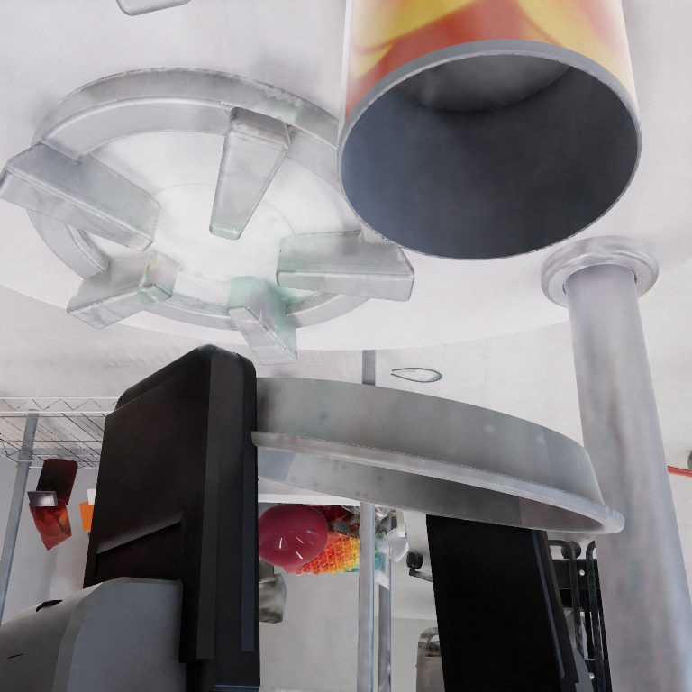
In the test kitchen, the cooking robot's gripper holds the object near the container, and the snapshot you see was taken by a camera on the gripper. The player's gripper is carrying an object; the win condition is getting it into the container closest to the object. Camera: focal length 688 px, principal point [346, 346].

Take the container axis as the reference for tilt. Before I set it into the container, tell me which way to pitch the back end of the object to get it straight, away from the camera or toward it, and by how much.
Toward the camera by 11°

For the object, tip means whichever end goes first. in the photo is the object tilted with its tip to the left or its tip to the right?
right

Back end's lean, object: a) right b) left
b

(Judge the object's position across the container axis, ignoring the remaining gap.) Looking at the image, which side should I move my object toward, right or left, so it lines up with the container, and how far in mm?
Right, 16 mm

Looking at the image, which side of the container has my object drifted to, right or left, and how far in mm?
Left, 16 mm

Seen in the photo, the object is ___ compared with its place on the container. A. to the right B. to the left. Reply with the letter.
B

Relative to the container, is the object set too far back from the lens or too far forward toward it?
Too far forward toward the lens, 15 mm.

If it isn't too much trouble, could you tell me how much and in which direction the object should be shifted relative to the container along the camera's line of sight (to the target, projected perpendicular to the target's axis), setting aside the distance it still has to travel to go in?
15 mm away from the camera

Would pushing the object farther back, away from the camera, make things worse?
No
